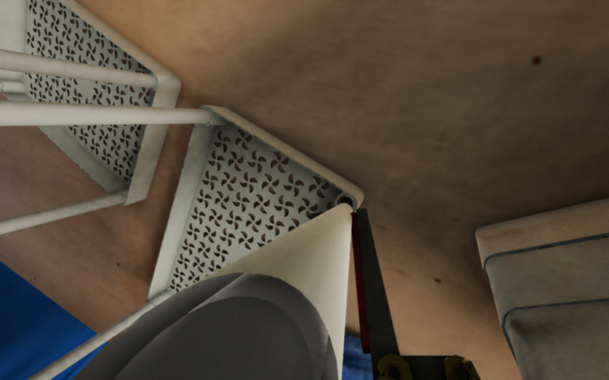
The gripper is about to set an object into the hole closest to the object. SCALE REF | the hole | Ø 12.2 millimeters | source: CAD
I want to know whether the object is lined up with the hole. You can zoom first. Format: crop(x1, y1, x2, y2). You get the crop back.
crop(280, 170, 380, 270)
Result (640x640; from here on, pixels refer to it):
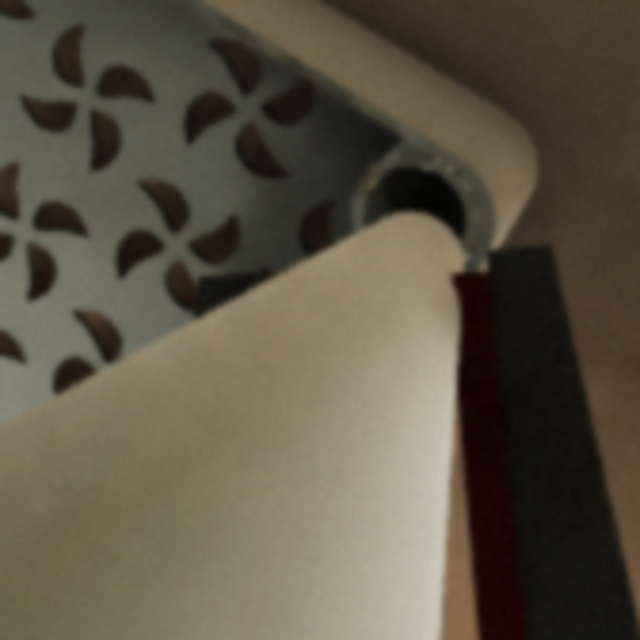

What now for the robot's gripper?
Tilt the object's back end 13° to the left and 15° toward the bottom of the picture, pivoting on its leading end. Shift the object 3 mm to the left and 2 mm toward the top of the picture. Then slide it straight in.

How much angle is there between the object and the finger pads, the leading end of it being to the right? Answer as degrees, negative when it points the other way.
0

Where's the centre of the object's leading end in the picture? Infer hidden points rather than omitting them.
(410,263)

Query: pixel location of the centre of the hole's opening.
(413,217)

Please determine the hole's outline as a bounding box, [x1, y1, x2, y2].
[364, 168, 464, 266]

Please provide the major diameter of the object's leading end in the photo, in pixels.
107 px

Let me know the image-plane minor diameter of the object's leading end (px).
104 px

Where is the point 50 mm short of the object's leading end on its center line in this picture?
(391,293)

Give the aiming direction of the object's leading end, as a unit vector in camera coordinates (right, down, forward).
[0.17, 0.02, 0.98]

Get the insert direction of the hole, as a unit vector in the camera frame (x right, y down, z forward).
[0.41, -0.22, 0.88]

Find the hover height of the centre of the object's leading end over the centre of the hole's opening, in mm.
10 mm

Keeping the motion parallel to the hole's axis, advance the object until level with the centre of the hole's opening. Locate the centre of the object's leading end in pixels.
(434,238)

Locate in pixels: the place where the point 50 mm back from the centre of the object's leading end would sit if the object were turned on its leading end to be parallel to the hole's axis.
(254,424)
